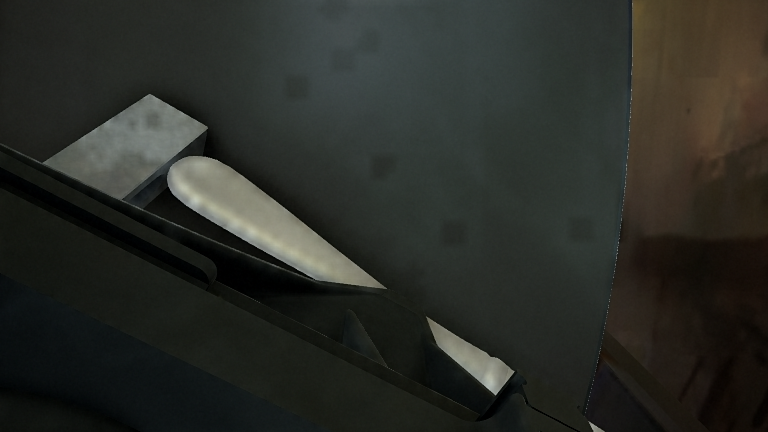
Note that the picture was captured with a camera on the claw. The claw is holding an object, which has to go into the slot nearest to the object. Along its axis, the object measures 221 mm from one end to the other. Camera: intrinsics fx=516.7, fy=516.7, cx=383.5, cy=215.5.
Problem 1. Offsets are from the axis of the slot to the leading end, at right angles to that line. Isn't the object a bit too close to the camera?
No
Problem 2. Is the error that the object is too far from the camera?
Yes
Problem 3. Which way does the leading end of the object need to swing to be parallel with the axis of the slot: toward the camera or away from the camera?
Toward
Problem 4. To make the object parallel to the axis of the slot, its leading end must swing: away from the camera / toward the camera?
Toward
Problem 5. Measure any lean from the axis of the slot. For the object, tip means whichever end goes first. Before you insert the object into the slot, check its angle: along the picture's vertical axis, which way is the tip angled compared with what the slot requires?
Up
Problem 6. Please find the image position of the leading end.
[175, 163]
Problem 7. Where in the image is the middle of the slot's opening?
[141, 196]
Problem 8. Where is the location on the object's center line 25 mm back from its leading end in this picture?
[243, 208]
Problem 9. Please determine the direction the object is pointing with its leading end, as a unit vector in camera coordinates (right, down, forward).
[-0.84, -0.55, 0.05]
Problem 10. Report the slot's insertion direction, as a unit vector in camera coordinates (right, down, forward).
[-0.87, -0.50, -0.02]
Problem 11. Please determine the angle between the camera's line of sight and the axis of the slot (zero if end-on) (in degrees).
69
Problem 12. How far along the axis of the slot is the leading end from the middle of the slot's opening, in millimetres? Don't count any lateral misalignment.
0.7 mm
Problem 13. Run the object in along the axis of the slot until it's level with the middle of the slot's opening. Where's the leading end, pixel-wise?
[173, 162]
